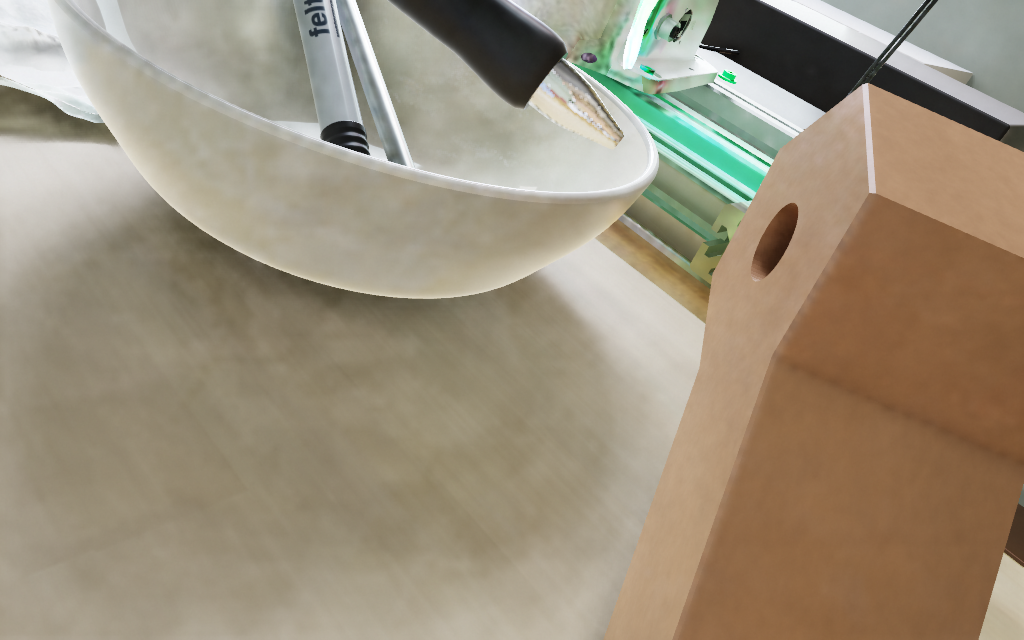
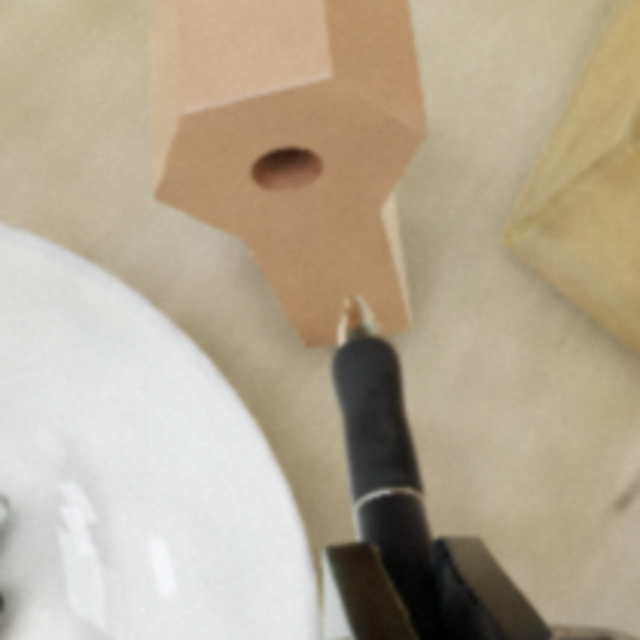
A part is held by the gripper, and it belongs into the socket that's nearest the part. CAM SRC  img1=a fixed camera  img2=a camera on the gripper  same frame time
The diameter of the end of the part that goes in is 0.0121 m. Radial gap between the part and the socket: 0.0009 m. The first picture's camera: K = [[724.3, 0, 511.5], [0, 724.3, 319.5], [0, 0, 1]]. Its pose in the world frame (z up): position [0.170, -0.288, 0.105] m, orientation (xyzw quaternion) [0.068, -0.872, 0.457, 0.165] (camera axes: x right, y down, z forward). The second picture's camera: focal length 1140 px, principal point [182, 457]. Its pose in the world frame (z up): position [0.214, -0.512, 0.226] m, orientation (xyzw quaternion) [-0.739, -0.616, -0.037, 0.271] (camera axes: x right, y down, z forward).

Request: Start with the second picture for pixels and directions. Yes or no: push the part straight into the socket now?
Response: No. Tilt the part's tail end 2.1° left and 16.1° away from the camera, pivoting on its leading end. Shift the part 9.7 mm left and 2.1 mm away from the camera. Then guide it straight in.
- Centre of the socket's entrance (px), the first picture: [773, 242]
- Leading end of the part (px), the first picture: [618, 142]
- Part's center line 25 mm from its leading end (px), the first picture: [487, 32]
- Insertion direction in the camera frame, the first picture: [0.92, 0.39, 0.05]
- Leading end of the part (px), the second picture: [353, 298]
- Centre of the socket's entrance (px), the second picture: [287, 170]
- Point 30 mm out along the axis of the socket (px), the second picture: [299, 307]
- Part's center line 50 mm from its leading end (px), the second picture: [393, 529]
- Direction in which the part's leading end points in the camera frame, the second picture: [-0.03, -0.79, 0.61]
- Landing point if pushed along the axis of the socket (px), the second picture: [337, 156]
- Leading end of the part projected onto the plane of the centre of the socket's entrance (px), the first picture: [805, 223]
